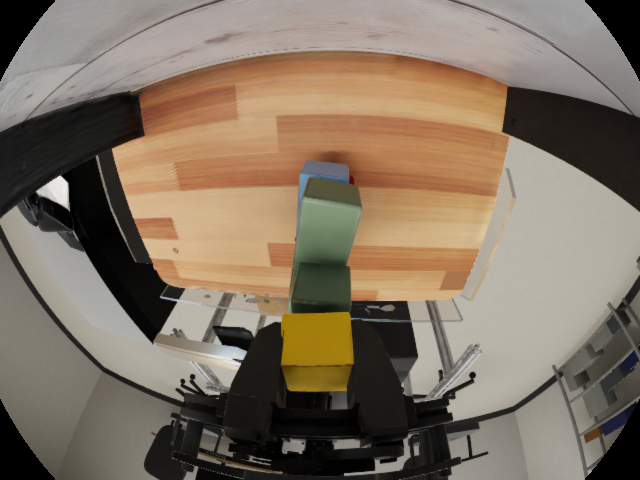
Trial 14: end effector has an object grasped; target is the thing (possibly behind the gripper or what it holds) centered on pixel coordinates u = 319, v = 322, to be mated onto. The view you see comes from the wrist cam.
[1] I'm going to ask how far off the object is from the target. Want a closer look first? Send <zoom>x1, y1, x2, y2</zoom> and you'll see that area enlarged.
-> <zoom>240, 270, 380, 410</zoom>
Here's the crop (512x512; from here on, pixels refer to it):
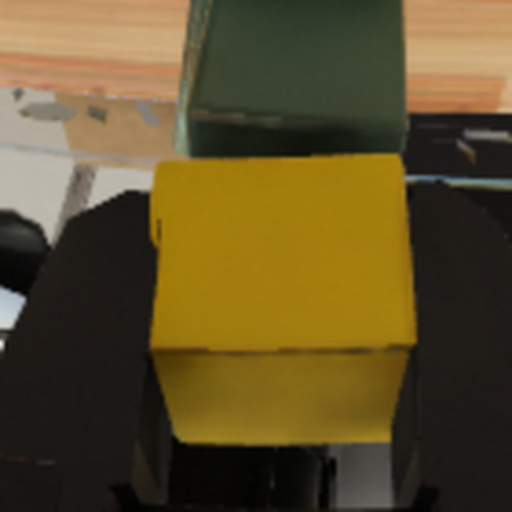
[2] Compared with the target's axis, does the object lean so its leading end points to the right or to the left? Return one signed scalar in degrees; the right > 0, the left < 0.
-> -4
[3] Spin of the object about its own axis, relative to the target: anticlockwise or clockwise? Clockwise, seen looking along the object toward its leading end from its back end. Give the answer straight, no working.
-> anticlockwise
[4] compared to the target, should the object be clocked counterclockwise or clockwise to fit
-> clockwise
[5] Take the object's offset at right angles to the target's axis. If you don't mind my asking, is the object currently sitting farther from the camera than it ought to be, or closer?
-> closer
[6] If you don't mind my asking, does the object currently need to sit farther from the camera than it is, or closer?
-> farther
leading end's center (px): [286, 222]
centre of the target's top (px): [290, 191]
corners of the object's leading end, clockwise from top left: [153, 156], [403, 148], [398, 273], [190, 278]
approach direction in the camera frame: [0.08, -0.56, 0.82]
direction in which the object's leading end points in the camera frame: [0.01, -0.57, 0.82]
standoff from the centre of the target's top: 6 mm
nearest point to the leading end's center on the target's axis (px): [286, 230]
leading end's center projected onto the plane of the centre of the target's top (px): [290, 183]
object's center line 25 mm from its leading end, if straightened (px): [267, 394]
